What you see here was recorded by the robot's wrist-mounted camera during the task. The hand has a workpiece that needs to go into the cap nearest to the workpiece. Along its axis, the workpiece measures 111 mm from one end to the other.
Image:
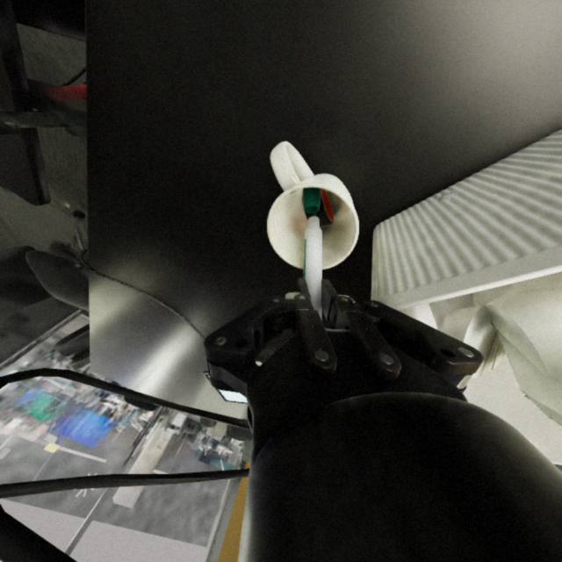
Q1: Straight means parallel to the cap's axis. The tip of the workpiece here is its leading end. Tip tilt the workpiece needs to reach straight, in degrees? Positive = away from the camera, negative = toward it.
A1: -6°
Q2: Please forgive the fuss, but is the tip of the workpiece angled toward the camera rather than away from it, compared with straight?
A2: No
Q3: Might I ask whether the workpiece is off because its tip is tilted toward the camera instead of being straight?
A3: No
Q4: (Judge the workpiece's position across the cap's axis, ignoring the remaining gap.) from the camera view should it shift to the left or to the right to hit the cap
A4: to the left
